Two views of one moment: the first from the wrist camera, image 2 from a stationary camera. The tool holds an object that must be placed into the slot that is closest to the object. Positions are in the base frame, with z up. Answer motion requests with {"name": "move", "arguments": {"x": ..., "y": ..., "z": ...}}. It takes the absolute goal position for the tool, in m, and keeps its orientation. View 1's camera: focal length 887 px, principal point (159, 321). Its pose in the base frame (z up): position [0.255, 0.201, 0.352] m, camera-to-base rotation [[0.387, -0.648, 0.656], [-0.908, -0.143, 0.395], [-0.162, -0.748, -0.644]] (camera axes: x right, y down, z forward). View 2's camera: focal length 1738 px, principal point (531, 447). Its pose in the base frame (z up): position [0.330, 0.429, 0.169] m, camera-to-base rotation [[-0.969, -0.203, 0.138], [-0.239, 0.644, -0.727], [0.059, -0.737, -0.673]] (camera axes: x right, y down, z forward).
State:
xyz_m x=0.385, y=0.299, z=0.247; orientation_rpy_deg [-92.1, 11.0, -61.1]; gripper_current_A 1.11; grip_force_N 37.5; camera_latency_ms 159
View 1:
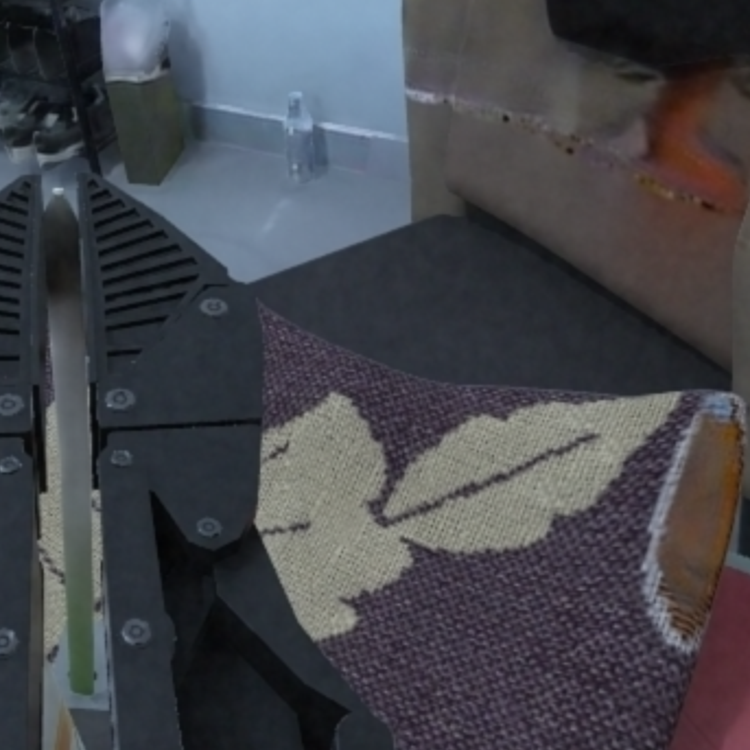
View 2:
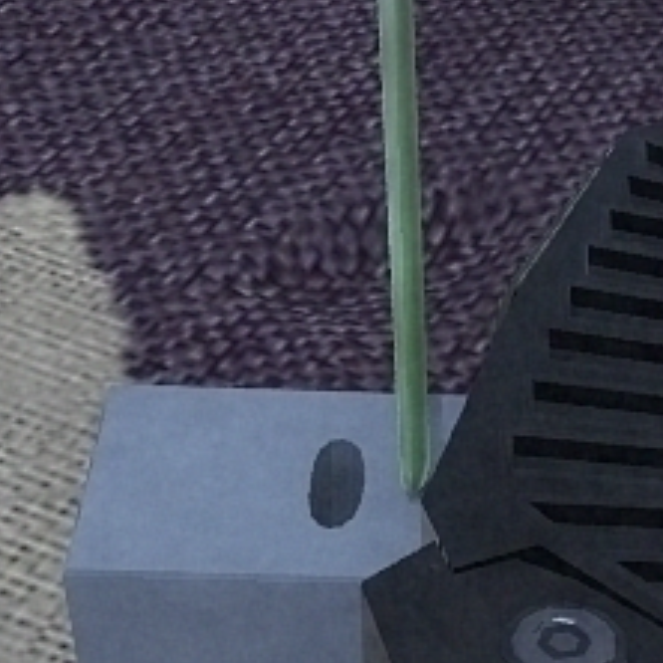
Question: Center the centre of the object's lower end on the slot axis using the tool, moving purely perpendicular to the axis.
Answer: {"name": "move", "arguments": {"x": 0.391, "y": 0.302, "z": 0.247}}
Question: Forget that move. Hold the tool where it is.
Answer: {"name": "move", "arguments": {"x": 0.385, "y": 0.299, "z": 0.247}}
